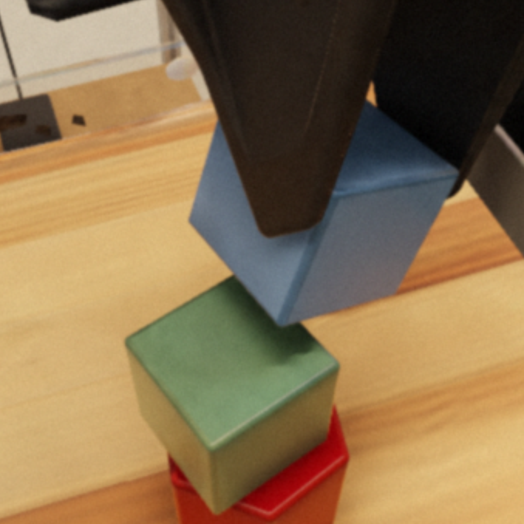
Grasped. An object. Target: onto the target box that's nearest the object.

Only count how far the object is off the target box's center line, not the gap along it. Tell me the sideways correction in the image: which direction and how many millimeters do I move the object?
Left, 10.6 mm
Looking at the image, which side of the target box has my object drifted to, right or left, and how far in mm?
Right, 10.6 mm
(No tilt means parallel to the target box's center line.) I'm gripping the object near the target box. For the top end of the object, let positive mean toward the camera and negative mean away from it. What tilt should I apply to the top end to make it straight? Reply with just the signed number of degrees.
14
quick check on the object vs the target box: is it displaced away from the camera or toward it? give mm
away from the camera, 16.3 mm
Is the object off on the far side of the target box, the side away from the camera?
Yes
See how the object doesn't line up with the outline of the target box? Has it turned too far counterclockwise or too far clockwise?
clockwise
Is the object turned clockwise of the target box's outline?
Yes.
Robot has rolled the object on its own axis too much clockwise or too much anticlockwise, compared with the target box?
clockwise
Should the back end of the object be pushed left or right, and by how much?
Left, 15°
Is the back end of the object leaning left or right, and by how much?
Right, 15°
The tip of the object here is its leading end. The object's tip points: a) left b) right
a
